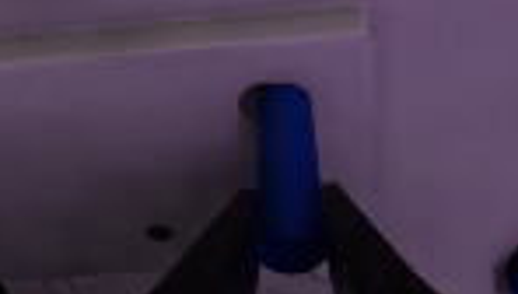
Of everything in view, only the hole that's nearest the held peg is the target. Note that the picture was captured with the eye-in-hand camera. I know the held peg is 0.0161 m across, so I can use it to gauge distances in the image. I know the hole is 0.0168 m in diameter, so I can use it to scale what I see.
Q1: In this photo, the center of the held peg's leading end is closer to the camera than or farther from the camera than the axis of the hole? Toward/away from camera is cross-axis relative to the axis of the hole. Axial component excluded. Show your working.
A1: Leading end at (284, 102), hole at (266, 104)
Gap along the axis ≈ 1.7 mm
Pushed straight in, it lands at (284, 98)
Its miss has a component of 5.5 px closer to the camera
Scale that way ≈ 2.46 px/mm
Offset = 5.5 / 2.46 = 2.2 mm
Answer: Closer
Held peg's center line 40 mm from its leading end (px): (290, 221)
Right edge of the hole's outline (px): (294, 103)
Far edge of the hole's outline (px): (267, 124)
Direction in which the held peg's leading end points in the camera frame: [-0.02, -0.57, 0.82]
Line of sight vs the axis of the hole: 45 degrees
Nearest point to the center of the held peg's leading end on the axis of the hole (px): (266, 108)
